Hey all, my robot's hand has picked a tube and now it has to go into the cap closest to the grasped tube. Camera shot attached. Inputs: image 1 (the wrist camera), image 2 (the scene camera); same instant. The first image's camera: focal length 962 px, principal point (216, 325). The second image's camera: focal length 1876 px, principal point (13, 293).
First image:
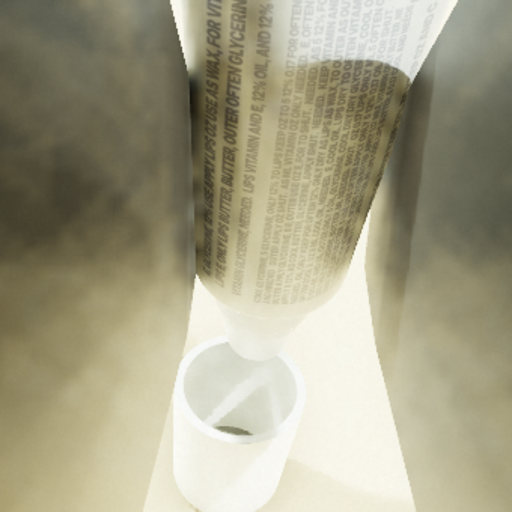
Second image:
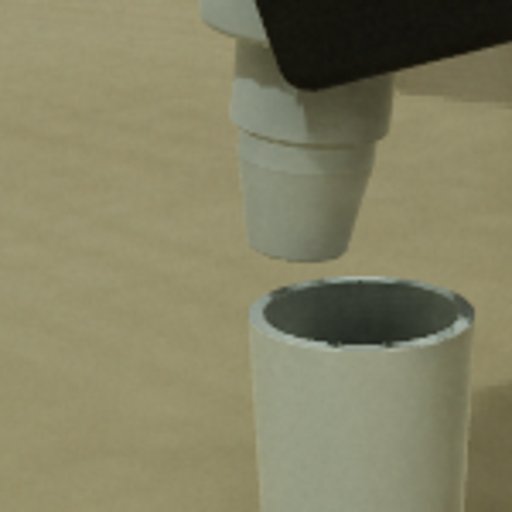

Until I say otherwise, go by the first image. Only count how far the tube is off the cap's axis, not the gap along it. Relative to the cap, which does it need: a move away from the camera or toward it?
toward
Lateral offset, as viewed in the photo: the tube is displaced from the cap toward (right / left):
Right
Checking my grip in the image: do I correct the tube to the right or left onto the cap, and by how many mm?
Left, 0.7 mm
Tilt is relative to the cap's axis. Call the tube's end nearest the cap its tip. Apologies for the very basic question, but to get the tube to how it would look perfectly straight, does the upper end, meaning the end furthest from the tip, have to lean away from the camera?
Yes
